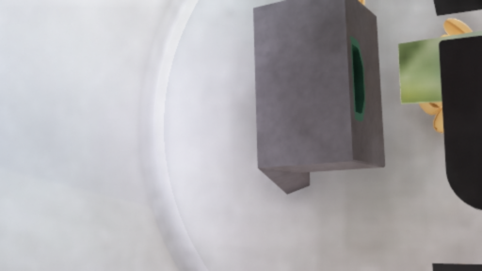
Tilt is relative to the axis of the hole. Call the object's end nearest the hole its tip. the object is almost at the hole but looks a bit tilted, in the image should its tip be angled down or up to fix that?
its tip should be angled down.

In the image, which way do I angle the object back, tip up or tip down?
Tip down

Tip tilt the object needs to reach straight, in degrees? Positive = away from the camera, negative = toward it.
+10°

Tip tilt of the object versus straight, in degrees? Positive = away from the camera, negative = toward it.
-10°

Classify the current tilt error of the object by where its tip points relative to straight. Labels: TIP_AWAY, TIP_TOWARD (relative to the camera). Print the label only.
TIP_TOWARD
